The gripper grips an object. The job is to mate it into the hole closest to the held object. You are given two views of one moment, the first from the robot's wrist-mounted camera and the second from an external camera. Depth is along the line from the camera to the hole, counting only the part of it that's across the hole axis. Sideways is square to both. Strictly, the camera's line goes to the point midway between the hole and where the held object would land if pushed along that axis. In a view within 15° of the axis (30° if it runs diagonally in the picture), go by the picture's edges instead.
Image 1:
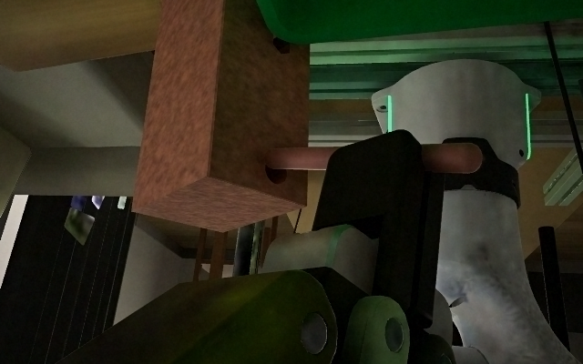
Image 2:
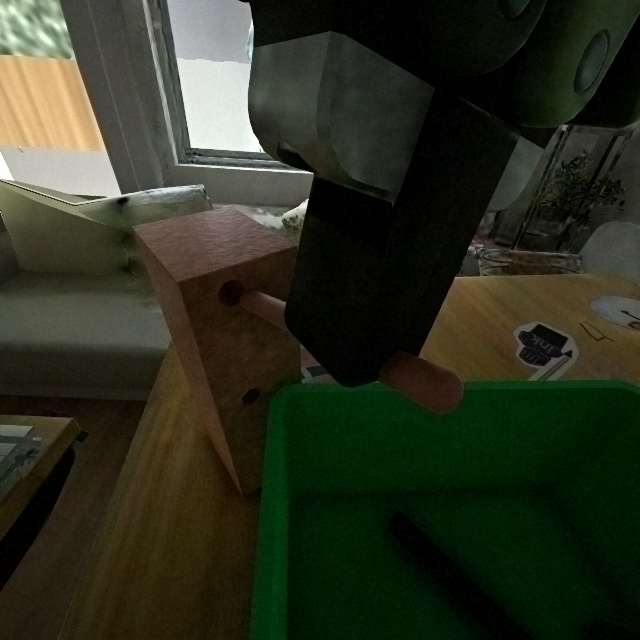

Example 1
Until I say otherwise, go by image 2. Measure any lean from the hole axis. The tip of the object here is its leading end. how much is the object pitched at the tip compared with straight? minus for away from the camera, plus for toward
-15°
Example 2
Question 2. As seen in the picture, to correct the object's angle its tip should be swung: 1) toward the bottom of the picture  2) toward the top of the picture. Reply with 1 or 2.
2
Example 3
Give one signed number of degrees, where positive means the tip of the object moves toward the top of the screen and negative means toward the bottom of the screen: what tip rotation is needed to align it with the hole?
7
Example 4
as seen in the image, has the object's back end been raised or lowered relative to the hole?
it's been raised.
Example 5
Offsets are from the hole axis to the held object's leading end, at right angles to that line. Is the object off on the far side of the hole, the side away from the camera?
Yes
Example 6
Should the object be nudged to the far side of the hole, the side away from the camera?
No
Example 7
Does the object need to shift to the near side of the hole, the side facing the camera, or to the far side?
near
